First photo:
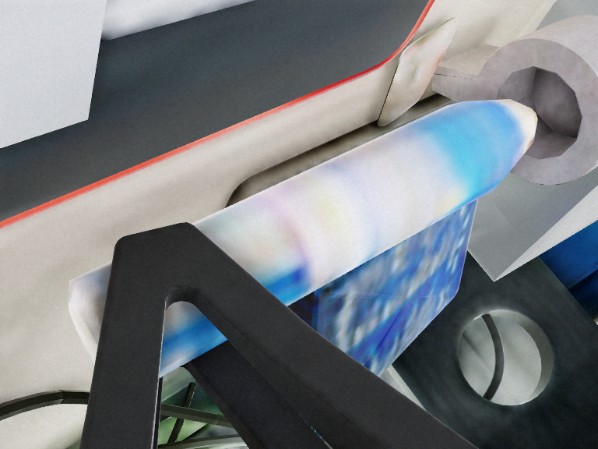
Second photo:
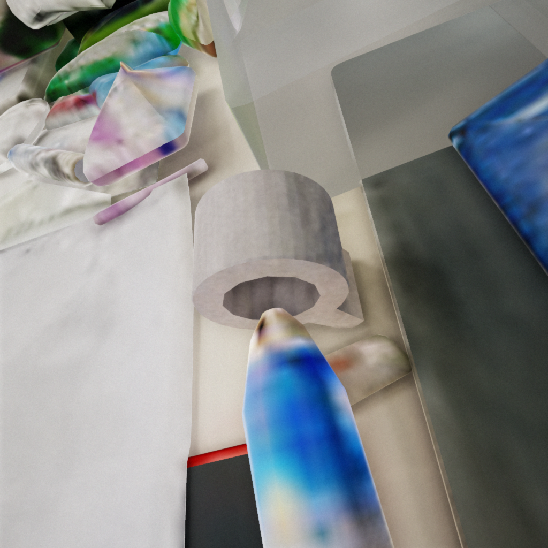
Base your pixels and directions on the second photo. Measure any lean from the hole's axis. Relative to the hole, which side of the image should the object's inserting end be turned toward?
Right
